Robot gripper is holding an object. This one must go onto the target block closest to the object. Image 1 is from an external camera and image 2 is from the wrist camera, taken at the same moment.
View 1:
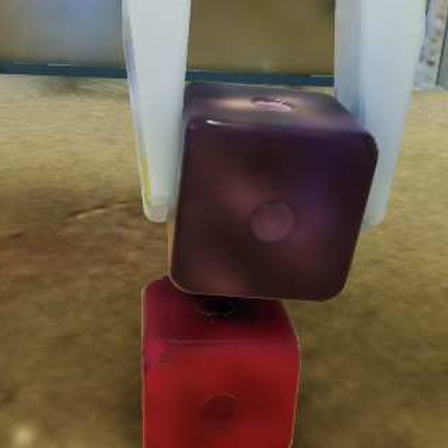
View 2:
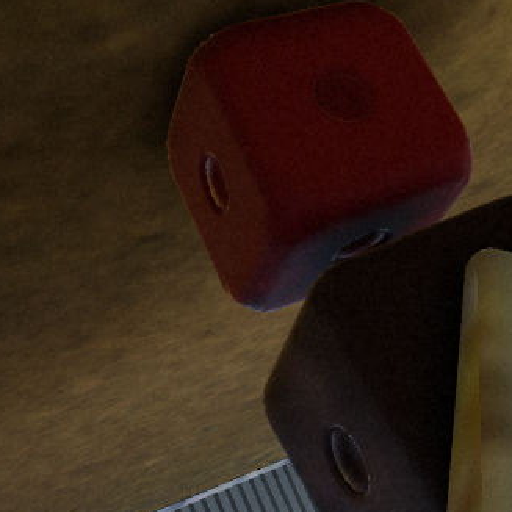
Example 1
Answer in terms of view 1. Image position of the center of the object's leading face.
(246, 260)
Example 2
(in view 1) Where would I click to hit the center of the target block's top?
(215, 304)
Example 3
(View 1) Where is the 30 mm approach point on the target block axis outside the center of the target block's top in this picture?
(221, 176)
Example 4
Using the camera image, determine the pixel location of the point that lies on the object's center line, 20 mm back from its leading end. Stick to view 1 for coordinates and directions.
(260, 177)
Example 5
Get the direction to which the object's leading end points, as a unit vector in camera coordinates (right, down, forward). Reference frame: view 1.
[-0.11, 0.90, 0.43]
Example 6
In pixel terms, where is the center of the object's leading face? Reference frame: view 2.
(387, 289)
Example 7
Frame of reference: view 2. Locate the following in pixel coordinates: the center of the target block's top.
(362, 247)
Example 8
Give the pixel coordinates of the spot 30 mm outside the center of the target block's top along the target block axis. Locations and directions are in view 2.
(460, 437)
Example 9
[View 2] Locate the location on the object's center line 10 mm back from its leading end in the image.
(427, 350)
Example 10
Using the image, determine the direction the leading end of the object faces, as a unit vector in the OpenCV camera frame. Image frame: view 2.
[-0.53, -0.73, 0.43]
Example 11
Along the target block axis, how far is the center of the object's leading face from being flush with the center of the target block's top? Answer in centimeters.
0.92 cm
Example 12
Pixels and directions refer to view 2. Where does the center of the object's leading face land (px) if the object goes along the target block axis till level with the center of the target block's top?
(358, 231)
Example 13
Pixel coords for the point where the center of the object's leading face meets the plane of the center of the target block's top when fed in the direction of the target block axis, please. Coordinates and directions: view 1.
(243, 296)
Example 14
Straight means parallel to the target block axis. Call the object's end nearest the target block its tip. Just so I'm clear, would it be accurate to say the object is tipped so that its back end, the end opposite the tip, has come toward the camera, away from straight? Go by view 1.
Yes
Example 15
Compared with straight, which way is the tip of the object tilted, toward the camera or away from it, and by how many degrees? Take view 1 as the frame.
Away from the camera, 2°
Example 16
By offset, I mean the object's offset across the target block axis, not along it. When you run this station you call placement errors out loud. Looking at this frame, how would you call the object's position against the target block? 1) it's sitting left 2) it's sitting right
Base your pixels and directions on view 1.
2
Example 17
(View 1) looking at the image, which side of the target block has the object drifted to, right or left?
right
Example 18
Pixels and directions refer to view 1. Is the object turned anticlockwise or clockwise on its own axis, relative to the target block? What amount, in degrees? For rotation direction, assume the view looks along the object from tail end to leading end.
clockwise, 1 degree
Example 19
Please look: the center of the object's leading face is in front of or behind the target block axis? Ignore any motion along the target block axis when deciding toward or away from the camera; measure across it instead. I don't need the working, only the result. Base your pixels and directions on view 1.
behind
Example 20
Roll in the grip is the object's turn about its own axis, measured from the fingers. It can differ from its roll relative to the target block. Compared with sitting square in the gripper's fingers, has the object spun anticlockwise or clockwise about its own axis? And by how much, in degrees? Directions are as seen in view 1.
anticlockwise, 1 degree
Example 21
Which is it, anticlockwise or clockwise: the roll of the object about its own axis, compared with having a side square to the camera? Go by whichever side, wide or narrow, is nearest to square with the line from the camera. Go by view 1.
anticlockwise
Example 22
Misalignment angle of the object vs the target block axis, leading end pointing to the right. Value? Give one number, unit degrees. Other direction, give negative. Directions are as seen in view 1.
-5
